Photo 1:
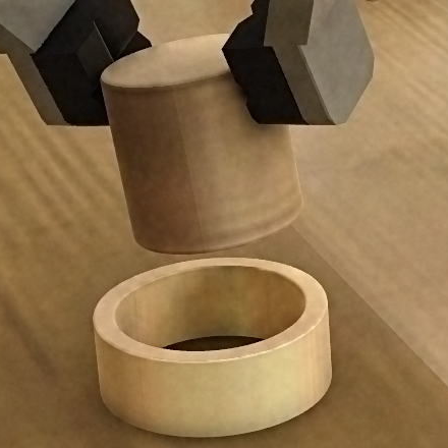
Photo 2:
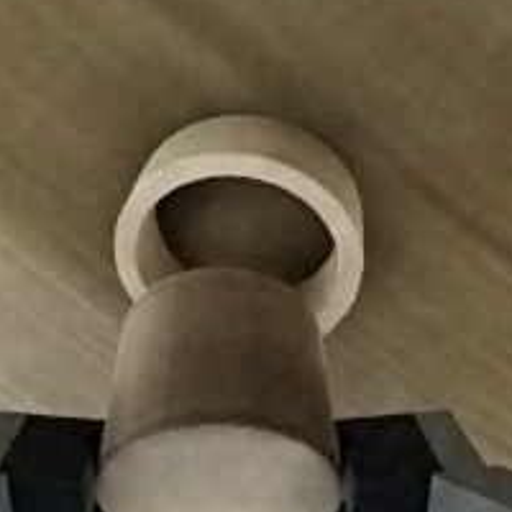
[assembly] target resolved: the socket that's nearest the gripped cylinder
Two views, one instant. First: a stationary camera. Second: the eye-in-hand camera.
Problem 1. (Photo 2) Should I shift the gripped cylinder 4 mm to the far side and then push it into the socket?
Not yet. That move goes the wrong way. Tilt the gripped cylinder's rear end 8.1° left, pivoting on its leading end. Move the gripped cylinder 4 mm to the near side. Then slide it straight in.
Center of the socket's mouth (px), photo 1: (210, 307)
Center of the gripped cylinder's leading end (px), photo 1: (219, 224)
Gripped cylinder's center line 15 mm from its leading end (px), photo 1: (202, 139)
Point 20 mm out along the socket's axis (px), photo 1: (201, 199)
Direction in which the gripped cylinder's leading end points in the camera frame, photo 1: [0.17, 0.90, 0.40]
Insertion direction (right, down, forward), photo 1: [0.06, 0.88, 0.48]
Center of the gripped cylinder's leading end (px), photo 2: (221, 342)
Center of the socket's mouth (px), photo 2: (236, 266)
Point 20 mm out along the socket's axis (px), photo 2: (216, 349)
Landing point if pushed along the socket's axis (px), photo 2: (234, 287)
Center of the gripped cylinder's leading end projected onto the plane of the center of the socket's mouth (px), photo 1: (224, 297)
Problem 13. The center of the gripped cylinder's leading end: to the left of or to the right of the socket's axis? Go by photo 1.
Right
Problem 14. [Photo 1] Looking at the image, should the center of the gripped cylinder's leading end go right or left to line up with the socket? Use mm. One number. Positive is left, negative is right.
+3
